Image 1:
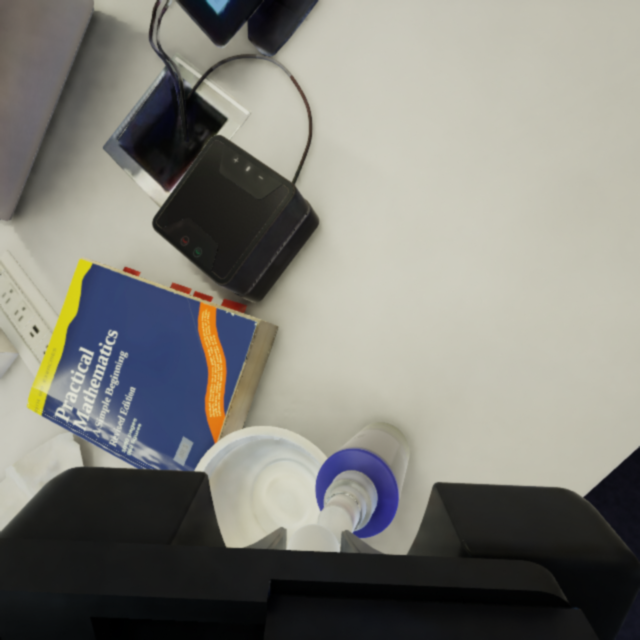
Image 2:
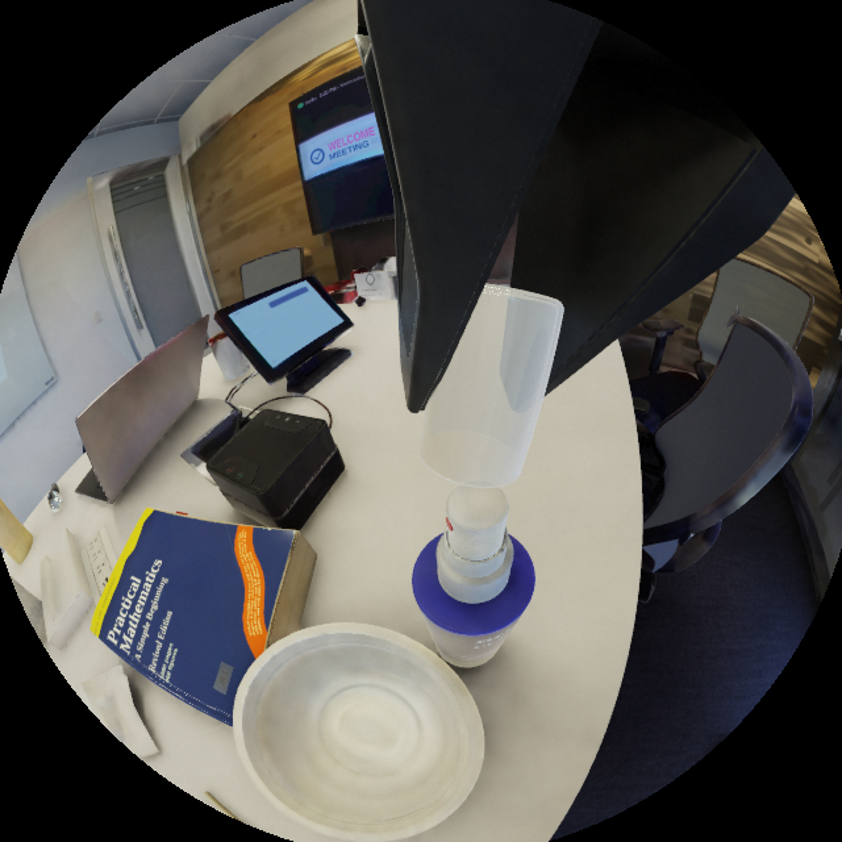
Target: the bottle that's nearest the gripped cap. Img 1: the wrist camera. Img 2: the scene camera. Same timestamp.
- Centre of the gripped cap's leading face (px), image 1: (313, 553)
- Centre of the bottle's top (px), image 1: (334, 525)
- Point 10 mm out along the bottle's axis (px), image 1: (329, 534)
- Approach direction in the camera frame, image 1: [0.28, 0.14, 0.95]
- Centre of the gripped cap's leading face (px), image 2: (470, 455)
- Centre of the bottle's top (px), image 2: (477, 503)
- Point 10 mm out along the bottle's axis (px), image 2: (478, 479)
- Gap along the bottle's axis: 23 mm
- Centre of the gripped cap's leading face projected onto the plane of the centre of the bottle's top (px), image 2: (470, 516)
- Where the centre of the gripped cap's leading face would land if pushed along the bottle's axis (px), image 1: (327, 531)

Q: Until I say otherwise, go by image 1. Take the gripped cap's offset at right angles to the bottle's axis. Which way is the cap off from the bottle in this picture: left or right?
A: left

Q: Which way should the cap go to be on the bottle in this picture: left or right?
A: right

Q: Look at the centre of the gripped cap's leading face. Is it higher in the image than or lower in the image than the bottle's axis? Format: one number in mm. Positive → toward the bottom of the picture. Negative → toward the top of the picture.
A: +3

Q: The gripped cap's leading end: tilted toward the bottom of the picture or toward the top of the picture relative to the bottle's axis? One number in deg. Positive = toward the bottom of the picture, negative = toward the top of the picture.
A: +7

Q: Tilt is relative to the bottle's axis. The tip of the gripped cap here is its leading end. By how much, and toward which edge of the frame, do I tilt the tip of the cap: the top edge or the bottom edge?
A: 7° toward the top edge

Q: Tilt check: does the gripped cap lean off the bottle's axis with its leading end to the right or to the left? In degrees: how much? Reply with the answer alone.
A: Left, 16°

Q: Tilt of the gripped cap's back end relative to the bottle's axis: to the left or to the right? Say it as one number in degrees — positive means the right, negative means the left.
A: +16

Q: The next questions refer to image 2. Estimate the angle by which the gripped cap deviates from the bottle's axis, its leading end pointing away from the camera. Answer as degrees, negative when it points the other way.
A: -13

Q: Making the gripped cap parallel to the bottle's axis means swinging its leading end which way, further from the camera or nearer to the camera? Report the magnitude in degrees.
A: Further, 13°
